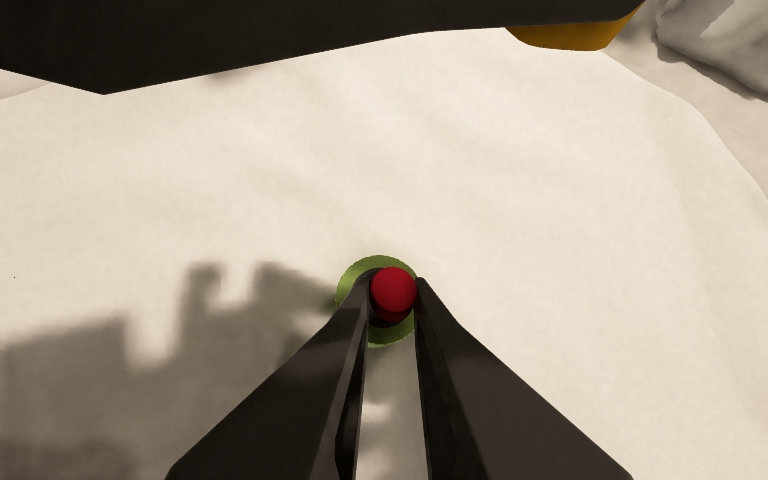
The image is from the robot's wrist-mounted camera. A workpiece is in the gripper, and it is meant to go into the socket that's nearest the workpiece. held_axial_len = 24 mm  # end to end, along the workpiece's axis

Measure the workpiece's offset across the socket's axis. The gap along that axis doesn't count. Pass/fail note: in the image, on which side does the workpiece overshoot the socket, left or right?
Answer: Right

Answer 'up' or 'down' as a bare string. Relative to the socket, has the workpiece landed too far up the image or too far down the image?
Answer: down

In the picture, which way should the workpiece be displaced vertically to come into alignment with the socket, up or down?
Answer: Up

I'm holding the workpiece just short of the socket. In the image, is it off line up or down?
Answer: down

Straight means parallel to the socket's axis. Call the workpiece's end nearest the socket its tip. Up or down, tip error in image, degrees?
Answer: Up 4°

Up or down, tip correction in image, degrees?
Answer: Down 4°

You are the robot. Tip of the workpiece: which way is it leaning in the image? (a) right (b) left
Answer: a

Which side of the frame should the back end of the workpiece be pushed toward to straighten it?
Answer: Right
